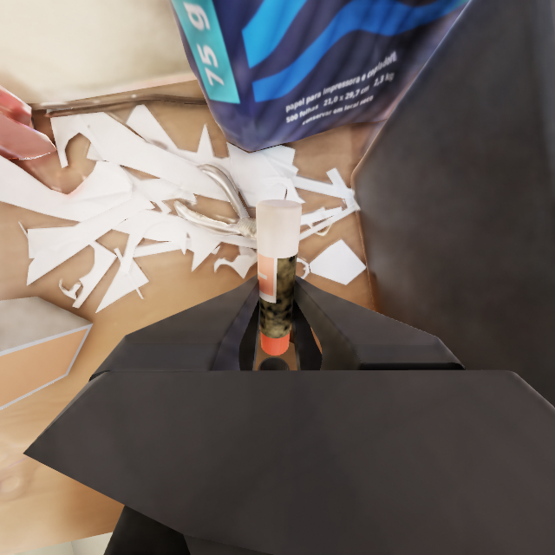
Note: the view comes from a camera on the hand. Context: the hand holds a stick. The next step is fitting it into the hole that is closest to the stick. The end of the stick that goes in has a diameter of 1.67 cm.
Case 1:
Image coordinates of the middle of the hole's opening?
[273, 370]

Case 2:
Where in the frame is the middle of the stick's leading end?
[274, 344]

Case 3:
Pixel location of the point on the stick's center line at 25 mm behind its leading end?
[275, 313]

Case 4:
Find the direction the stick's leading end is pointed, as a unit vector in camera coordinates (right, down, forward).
[-0.03, 0.86, 0.51]

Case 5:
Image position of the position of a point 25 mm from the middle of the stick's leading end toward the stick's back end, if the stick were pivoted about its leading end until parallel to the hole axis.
[275, 313]

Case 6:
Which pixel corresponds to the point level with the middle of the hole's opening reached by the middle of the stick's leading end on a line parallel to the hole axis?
[274, 373]

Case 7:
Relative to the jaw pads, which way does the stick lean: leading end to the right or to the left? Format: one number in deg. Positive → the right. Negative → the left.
0

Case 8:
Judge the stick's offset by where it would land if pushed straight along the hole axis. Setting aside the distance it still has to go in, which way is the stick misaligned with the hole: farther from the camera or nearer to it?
Nearer

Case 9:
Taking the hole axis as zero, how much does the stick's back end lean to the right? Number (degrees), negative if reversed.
0

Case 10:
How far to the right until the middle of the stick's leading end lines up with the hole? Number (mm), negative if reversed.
0
